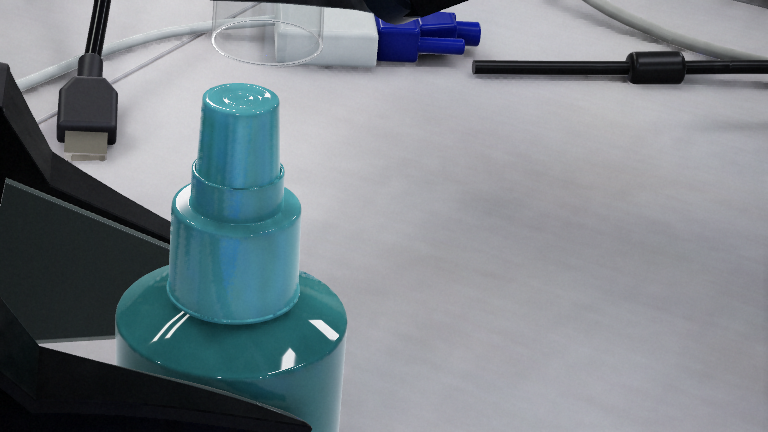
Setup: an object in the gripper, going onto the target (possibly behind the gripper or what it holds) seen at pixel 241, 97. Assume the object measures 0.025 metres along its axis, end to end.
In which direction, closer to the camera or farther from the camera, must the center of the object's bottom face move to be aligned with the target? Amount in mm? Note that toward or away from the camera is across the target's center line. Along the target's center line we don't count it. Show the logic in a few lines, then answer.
Lower end at (267, 43), target at (241, 97)
Gap along the axis ≈ 11.0 mm
Pushed straight on, it lands at (264, 97)
Its miss has a component of 0.4 px farther from the camera
Scale that way ≈ 2.24 px/mm
Offset = 0.4 / 2.24 = 0.2 mm
Answer: 0.2 mm closer
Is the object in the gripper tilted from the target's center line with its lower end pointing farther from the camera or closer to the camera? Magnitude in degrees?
1° farther
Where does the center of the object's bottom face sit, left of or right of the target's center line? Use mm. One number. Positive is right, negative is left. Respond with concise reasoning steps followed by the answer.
Lower end at (267, 43), target at (241, 97)
Gap along the axis ≈ 11.0 mm
Pushed straight on, it lands at (264, 97)
Its miss has a component of 23.3 px right
Scale that way ≈ 5.37 px/mm
Offset = 23.3 / 5.37 = 4.3 mm
Answer: 4.3
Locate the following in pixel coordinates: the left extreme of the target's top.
(201, 95)
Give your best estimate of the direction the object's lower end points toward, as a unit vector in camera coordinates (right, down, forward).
[-0.09, 0.86, 0.50]
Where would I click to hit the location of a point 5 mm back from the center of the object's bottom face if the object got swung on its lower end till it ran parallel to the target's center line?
(268, 17)
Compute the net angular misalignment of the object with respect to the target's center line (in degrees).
1
